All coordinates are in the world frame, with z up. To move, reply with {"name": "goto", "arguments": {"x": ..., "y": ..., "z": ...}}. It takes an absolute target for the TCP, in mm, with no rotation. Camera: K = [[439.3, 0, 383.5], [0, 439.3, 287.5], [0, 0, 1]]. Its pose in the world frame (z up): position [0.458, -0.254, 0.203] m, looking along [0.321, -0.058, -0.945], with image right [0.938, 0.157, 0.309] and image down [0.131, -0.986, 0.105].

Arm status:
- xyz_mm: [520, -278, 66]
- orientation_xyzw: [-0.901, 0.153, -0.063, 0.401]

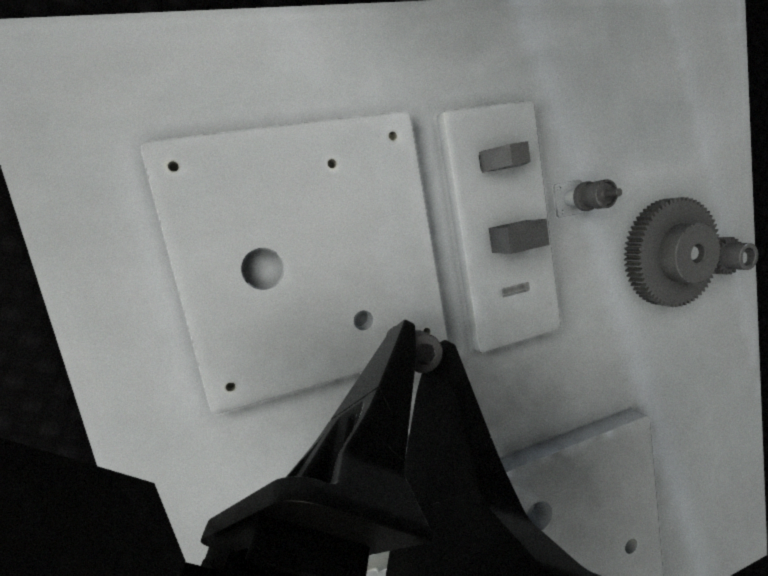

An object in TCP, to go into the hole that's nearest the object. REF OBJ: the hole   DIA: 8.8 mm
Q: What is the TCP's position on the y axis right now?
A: -278 mm
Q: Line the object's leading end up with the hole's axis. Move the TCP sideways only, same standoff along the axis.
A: {"name": "goto", "arguments": {"x": 516, "y": -278, "z": 66}}
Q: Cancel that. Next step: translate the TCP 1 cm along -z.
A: {"name": "goto", "arguments": {"x": 520, "y": -278, "z": 56}}
